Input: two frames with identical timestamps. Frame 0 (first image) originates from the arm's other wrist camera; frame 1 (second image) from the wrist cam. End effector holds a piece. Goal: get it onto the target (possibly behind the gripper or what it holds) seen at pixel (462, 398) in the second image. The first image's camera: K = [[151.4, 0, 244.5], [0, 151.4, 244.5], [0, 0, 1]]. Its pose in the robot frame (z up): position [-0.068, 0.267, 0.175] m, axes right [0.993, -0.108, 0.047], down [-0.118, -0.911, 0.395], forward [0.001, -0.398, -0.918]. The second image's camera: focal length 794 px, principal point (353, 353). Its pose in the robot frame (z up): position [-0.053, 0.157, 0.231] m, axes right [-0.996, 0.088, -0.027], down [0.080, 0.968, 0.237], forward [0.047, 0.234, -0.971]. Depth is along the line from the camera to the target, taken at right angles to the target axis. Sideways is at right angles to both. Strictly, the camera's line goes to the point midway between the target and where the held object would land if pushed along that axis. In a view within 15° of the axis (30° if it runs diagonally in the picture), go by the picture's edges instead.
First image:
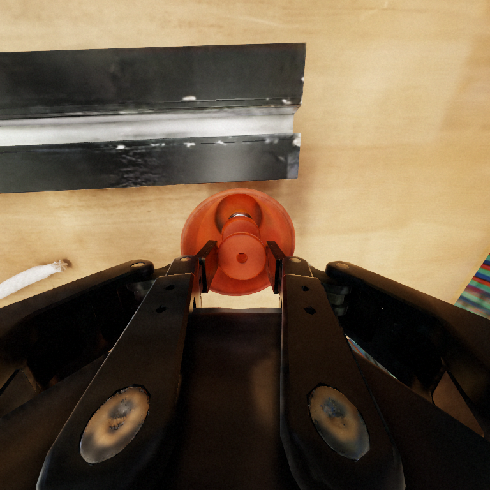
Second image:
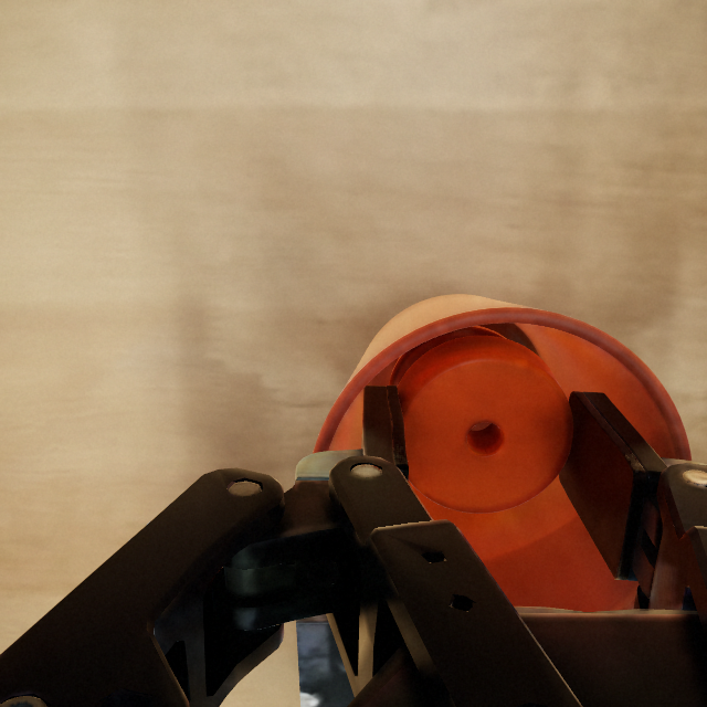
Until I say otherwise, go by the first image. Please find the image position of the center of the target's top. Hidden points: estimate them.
(241, 237)
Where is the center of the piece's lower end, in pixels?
(242, 254)
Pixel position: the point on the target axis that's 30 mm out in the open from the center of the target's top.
(242, 251)
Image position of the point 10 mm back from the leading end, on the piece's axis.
(242, 259)
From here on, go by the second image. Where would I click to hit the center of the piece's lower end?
(476, 415)
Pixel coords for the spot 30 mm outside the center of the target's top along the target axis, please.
(477, 439)
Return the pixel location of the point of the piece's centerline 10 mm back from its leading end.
(484, 436)
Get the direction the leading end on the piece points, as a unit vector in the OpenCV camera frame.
[-0.02, -0.36, 0.93]
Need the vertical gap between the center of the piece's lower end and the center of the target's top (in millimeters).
26.7
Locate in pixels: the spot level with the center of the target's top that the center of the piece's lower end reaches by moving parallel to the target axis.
(463, 381)
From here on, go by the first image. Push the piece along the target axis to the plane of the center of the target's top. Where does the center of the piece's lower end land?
(241, 241)
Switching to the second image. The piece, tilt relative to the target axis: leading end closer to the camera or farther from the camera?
closer
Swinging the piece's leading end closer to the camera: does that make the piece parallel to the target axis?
no
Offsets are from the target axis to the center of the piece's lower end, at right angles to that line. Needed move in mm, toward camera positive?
-4.0 mm
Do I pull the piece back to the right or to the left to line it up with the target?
left
